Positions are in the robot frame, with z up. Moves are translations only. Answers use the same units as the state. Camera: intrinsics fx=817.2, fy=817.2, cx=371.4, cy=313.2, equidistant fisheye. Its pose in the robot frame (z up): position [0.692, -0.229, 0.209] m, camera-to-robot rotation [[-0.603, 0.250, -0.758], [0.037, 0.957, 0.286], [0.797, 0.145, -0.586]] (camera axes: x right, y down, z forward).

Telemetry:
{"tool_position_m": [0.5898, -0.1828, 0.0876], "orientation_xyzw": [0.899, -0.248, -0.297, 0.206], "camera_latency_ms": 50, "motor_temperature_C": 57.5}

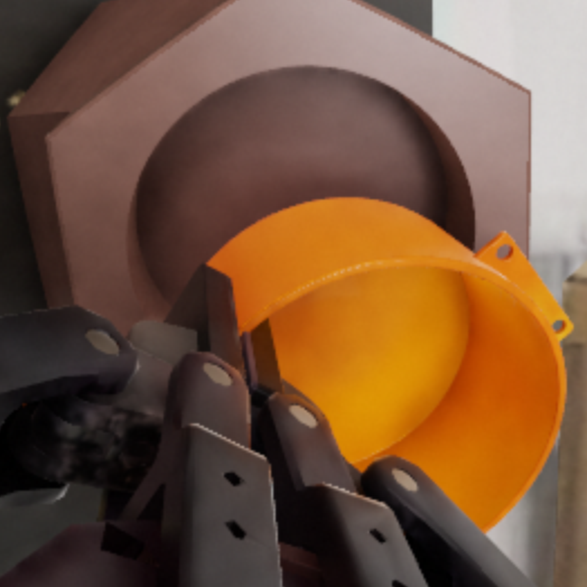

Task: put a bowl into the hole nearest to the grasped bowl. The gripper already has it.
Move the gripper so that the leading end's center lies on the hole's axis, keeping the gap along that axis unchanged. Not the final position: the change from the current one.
[0.0047, -0.0237, -0.0003]
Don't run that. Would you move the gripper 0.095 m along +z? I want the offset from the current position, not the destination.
[0.0000, 0.0000, 0.0950]
